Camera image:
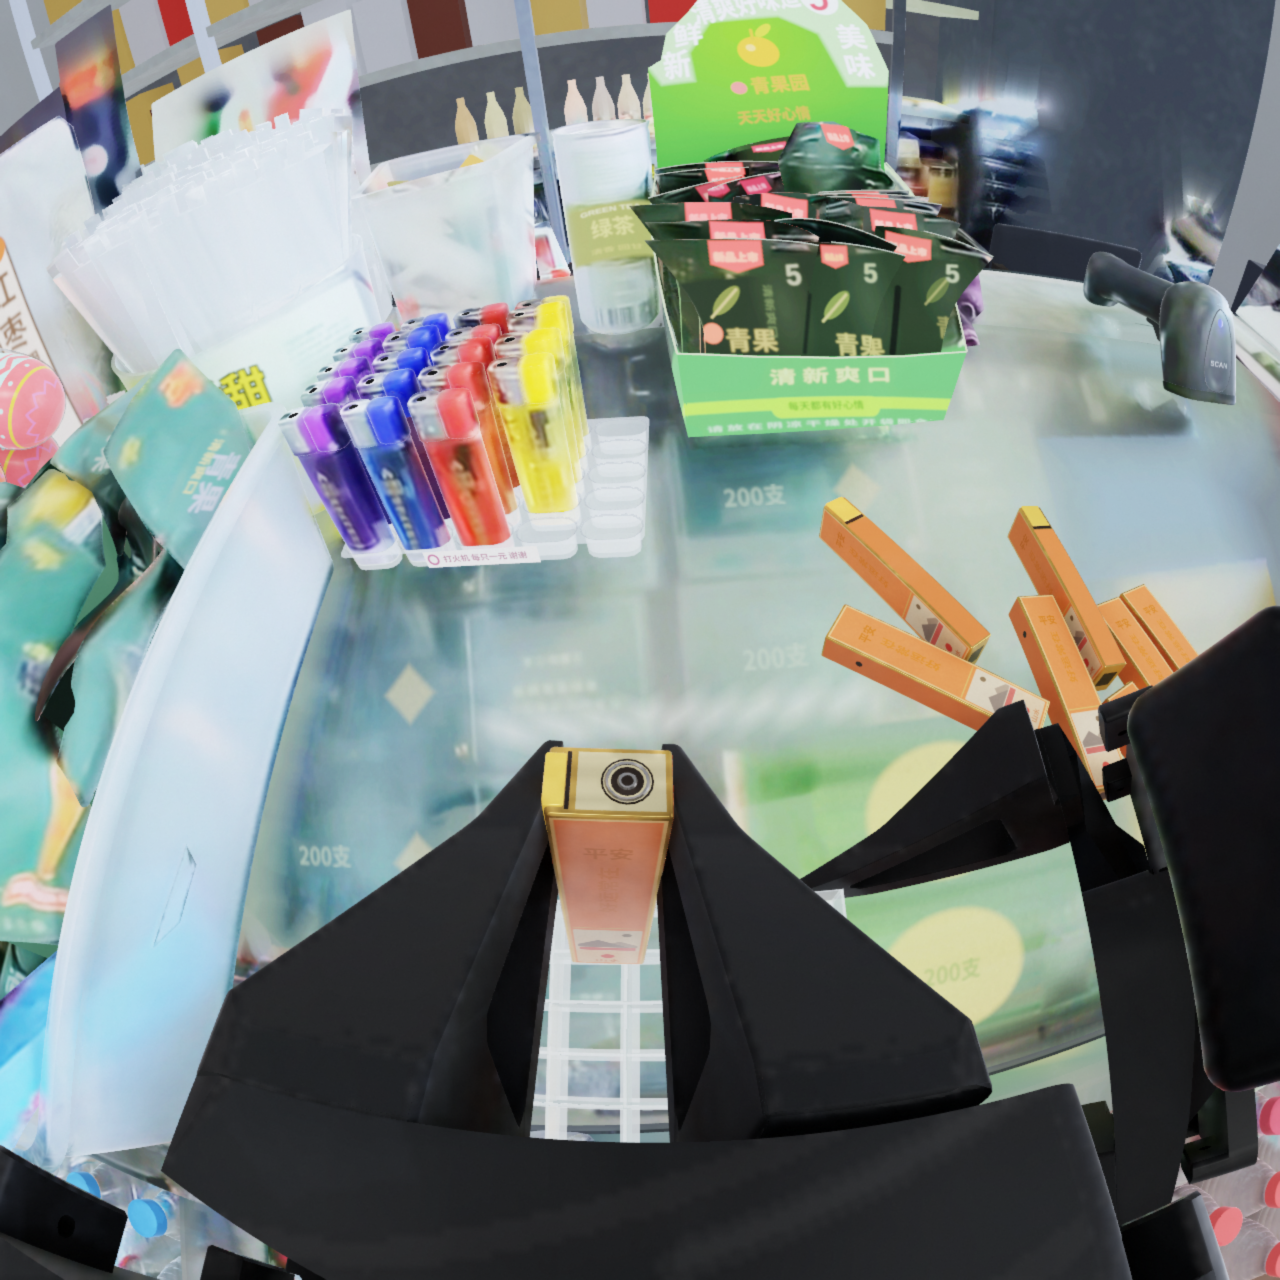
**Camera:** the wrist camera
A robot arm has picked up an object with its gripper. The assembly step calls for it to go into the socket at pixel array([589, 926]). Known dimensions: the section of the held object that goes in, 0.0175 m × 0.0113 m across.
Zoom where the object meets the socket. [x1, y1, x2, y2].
[480, 820, 710, 1050]
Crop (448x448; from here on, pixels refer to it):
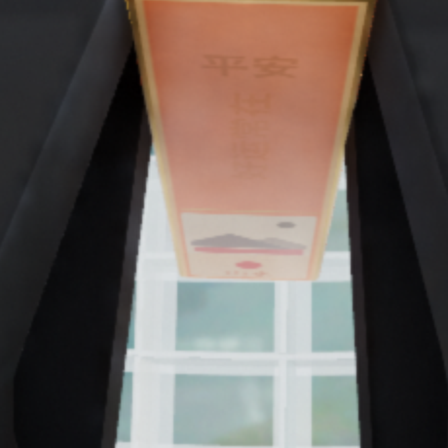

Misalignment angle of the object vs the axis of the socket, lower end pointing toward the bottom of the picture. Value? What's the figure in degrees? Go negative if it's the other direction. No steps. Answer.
6

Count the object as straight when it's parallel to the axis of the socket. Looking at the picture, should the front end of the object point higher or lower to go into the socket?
higher

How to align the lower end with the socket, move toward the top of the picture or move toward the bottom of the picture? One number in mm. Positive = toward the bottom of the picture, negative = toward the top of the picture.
-6.6

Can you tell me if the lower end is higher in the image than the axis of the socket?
No

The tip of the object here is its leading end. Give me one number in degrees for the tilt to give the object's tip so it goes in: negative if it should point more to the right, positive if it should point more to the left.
-7°

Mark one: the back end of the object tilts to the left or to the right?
right

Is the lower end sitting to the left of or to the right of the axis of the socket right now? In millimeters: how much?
Right, 6.6 mm

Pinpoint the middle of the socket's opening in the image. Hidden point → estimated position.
(212, 207)

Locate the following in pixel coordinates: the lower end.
(249, 238)

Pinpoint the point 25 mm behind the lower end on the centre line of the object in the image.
(250, 177)

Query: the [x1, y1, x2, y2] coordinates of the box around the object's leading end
[178, 195, 319, 282]

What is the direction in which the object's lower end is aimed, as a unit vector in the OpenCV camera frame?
[-0.04, 0.67, 0.74]

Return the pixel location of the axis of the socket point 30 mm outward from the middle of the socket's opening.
(173, 155)

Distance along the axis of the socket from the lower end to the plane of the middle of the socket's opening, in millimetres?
Unclear from nearly end-on: roughly 2 to 21 mm. A side view would help.

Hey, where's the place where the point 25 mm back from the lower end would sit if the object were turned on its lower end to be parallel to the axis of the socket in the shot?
(220, 198)

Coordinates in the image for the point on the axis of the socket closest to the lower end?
(198, 189)

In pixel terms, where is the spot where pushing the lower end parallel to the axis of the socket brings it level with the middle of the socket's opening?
(260, 253)
